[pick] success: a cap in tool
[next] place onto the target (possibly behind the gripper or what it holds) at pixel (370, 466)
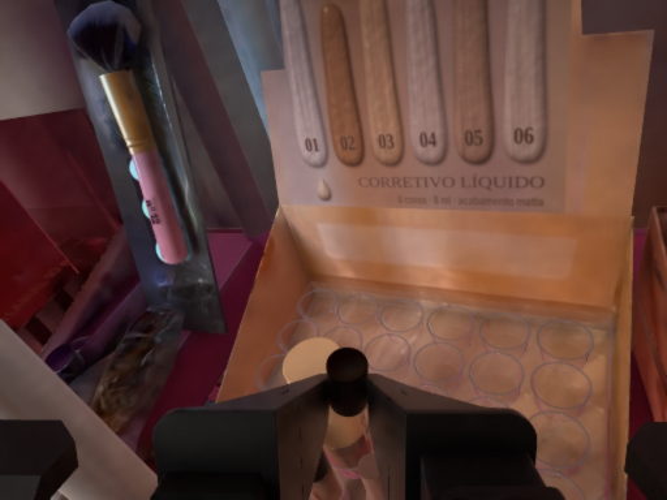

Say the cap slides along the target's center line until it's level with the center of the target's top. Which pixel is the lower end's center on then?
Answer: (367, 447)
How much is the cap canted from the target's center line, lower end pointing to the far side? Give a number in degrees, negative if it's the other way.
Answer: 7
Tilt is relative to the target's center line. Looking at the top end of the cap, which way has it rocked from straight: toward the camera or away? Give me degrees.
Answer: Toward the camera, 7°
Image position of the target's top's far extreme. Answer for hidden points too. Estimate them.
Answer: (365, 454)
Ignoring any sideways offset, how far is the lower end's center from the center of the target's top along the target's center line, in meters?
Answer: 0.0347 m
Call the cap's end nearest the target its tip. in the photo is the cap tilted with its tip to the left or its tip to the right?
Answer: left
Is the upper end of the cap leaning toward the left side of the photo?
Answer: No
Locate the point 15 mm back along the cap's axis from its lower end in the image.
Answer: (347, 377)
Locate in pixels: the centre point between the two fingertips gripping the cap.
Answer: (350, 383)
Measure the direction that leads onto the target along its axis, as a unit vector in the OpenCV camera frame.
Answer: [0.25, 0.76, 0.59]
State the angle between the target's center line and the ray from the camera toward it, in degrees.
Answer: 29
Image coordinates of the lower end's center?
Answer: (348, 399)
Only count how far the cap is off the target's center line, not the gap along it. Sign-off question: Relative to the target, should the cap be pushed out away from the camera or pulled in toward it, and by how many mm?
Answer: In toward the camera, 8.0 mm
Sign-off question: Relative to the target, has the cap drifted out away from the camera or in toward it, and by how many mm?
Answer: Out away from the camera, 8.0 mm
